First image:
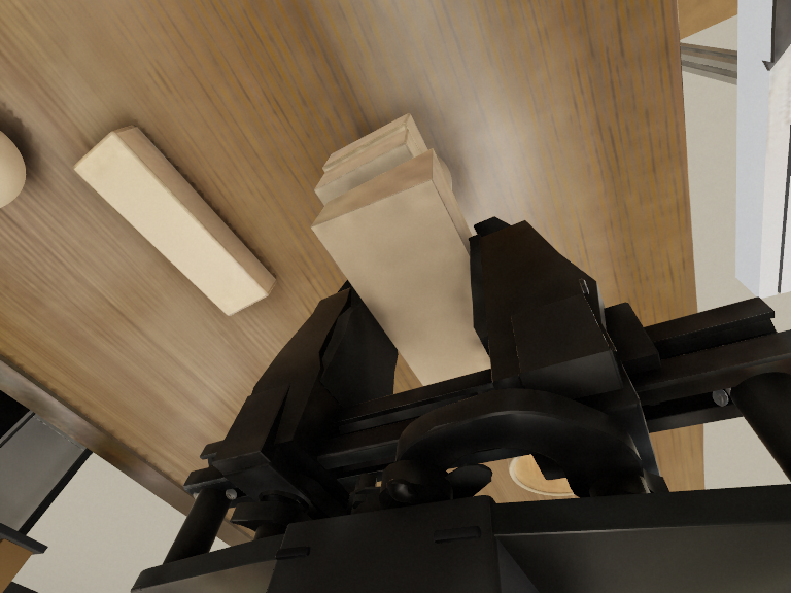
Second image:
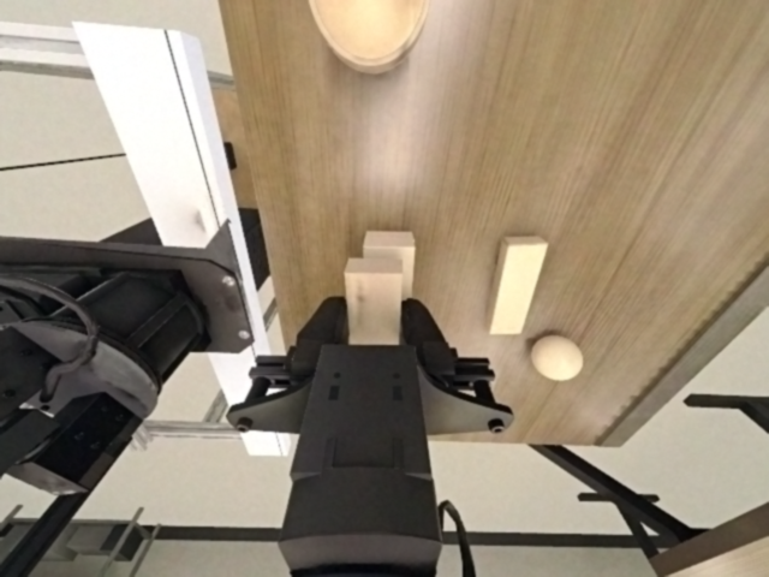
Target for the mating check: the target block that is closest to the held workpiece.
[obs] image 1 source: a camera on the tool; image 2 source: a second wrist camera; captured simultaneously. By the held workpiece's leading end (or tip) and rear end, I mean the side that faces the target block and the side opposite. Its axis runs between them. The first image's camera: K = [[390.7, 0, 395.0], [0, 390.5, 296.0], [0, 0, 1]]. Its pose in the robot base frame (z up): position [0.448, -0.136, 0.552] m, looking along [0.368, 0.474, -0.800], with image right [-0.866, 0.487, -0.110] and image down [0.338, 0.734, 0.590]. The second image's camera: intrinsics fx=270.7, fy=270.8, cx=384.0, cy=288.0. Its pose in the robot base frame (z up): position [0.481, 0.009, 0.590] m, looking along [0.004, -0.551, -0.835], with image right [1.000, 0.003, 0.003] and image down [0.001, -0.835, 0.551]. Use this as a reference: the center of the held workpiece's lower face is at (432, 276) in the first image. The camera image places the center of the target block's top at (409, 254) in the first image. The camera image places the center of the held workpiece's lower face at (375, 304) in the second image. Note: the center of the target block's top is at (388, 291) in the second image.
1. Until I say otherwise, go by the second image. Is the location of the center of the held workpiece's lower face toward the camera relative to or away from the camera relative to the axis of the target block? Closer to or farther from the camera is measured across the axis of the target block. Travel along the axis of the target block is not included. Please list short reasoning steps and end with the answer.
The second image: leading end at (375, 304), target block at (388, 291)
The first image: leading end at (432, 276), target block at (409, 254)
Let g be the gap along the axis, d the offset away from the second image's camera, and s the offset to the right in the second image
s ≈ -8.0 mm
In the second image it looks 7.5 mm out along the axis: 0.56 g + 0.83 d + 0.03 s = 7.5
In the first image it looks 4.7 mm out along the axis: 0.51 g - 0.7 d + 0.5 s = 4.7
Solving: g = 15.5 mm, d = -1.1 mm
Final answer: toward
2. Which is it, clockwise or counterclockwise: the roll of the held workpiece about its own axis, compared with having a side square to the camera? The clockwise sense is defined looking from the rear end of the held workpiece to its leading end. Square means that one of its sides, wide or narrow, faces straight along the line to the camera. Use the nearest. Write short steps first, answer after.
Across its leading end, its midline runs from (350, 304) to (399, 305)
Square to the camera, that would run from (350, 303) to (399, 306)
So it's rolled about 2° counterclockwise
Final answer: counterclockwise
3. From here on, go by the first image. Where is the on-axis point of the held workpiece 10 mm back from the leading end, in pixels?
(431, 297)
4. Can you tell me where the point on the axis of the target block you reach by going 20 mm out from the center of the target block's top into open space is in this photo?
(403, 292)
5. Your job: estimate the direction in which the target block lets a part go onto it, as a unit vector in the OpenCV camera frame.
[0.11, -0.59, 0.80]
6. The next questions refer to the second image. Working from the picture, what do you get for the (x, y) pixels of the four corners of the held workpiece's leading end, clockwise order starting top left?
(347, 257), (402, 258), (397, 342), (352, 342)
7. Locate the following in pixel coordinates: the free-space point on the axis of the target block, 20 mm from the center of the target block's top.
(389, 311)
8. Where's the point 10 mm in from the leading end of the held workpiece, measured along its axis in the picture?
(374, 315)
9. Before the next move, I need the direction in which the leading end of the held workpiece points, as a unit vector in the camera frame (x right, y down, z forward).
[0.00, -0.56, 0.83]
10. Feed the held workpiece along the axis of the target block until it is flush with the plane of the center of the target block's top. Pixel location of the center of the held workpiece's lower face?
(375, 289)
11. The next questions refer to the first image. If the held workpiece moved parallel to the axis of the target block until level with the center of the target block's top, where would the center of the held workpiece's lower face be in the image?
(434, 247)
